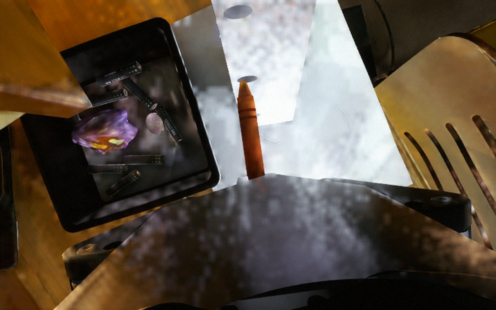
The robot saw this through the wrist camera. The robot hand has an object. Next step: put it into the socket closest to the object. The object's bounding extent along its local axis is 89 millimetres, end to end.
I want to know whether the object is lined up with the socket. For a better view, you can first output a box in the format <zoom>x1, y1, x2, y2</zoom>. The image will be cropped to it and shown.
<zoom>170, 50, 280, 160</zoom>
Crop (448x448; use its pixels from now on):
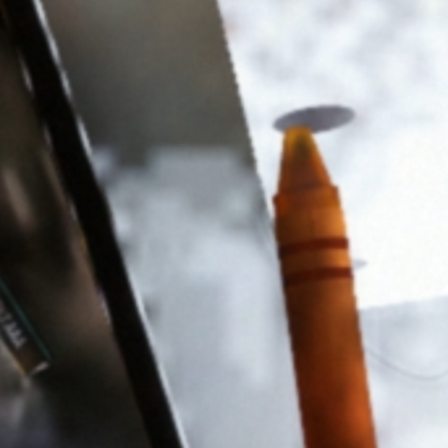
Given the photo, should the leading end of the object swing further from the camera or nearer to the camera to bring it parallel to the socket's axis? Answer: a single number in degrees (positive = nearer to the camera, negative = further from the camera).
-14
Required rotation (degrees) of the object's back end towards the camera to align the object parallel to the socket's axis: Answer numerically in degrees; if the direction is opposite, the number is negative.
14
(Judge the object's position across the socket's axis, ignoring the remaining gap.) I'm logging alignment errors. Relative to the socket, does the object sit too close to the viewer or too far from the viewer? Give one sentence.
It sits too close to the viewer.
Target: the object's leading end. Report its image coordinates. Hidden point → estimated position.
(296, 128)
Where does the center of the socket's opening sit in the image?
(314, 120)
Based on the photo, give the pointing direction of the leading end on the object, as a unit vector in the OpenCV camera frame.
[-0.14, -0.99, 0.07]
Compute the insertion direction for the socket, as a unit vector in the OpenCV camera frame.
[-0.13, -0.94, 0.30]
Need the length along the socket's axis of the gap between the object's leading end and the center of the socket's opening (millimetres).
3.4
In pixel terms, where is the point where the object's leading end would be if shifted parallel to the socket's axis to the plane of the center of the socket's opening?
(293, 110)
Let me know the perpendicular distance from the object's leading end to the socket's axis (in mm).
4.9
